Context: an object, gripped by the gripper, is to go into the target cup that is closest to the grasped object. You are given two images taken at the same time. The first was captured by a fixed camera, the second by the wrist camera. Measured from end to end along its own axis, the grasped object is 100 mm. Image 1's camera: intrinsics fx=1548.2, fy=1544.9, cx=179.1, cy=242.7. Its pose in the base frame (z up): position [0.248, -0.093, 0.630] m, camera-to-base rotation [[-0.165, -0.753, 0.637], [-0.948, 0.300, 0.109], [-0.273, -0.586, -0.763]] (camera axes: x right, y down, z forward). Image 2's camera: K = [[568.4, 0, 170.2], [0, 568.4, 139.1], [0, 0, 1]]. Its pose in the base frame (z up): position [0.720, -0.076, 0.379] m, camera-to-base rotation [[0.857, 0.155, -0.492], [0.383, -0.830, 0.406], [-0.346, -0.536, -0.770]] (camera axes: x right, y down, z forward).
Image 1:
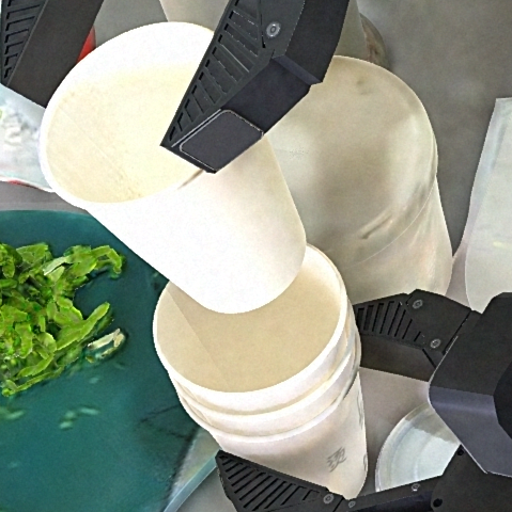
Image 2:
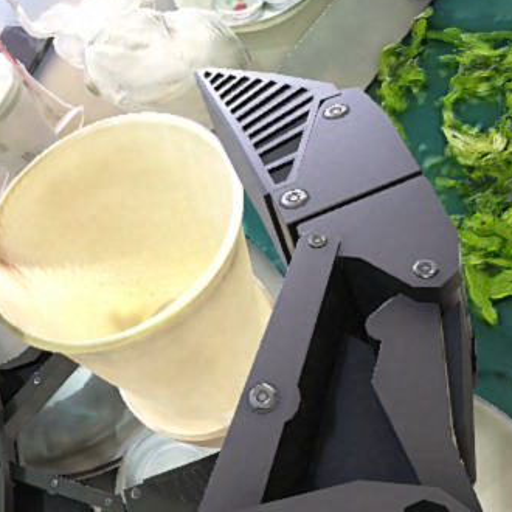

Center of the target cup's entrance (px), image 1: [248, 311]
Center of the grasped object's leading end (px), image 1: [244, 256]
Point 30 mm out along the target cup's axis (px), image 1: [229, 269]
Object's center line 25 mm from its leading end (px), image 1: [220, 223]
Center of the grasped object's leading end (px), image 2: [200, 352]
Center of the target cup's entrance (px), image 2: [192, 340]
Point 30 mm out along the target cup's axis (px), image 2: [169, 320]
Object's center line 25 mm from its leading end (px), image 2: [182, 325]
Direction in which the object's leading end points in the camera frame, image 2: [0.31, 0.66, 0.69]
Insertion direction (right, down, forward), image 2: [0.35, 0.54, 0.77]
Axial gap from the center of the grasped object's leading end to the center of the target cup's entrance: 18.8 mm
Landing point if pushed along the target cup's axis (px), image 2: [213, 363]
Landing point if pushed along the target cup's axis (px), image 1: [256, 282]
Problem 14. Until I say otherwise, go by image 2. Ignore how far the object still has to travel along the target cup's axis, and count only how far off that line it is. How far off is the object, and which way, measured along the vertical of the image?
10.7 mm toward the bottom
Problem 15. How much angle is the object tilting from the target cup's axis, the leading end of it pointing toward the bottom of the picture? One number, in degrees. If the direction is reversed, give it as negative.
9
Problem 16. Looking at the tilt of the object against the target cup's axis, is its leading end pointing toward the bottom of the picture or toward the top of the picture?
Down
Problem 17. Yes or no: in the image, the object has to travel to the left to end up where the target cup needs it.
Yes
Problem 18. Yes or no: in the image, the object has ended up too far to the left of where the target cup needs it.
No
